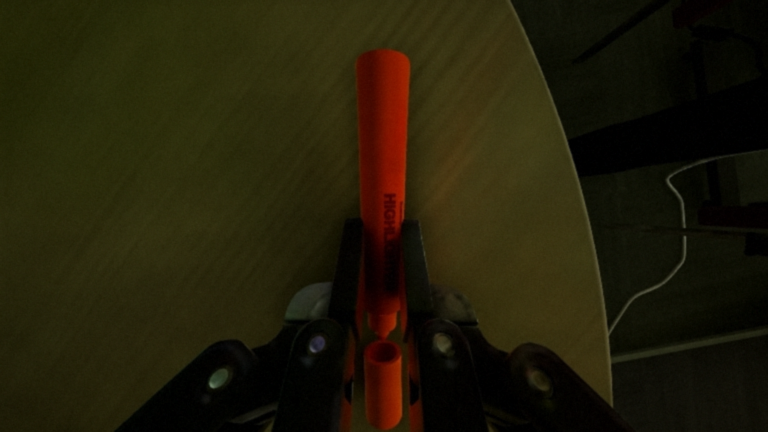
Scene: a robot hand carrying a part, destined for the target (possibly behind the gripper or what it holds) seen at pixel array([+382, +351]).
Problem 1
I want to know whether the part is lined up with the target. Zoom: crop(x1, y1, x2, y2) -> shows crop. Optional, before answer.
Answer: crop(300, 250, 450, 400)
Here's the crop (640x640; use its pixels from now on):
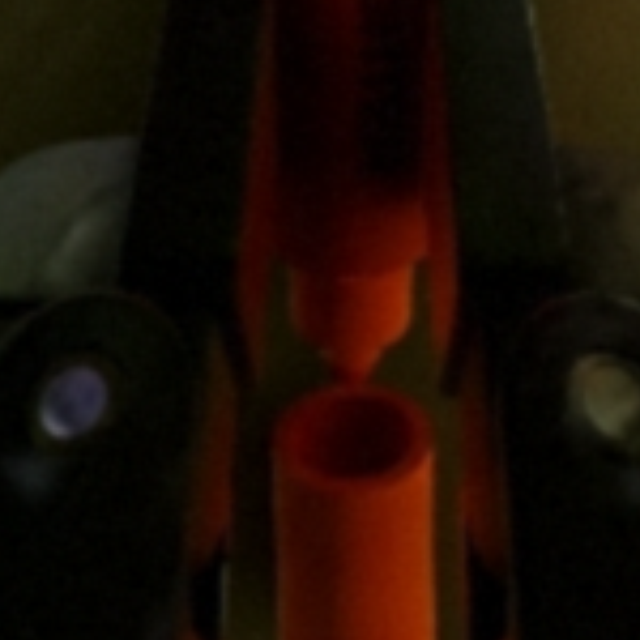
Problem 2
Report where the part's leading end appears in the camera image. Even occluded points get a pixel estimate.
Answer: (350, 393)
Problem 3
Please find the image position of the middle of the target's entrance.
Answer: (352, 433)
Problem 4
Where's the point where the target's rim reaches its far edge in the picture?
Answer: (351, 394)
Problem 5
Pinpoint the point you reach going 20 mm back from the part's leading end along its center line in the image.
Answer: (350, 209)
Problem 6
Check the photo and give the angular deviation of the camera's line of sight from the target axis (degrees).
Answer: 55
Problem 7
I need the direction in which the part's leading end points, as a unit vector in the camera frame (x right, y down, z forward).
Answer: [0.00, 0.98, 0.18]
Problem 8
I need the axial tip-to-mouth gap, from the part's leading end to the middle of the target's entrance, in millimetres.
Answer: 4
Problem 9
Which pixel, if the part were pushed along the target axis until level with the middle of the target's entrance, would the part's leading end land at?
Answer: (351, 431)
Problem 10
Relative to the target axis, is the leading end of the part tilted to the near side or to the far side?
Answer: Far side
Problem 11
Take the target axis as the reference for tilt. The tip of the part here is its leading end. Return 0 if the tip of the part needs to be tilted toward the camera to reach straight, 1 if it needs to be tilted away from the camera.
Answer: 0
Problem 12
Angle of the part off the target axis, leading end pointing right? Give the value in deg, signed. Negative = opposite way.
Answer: -1
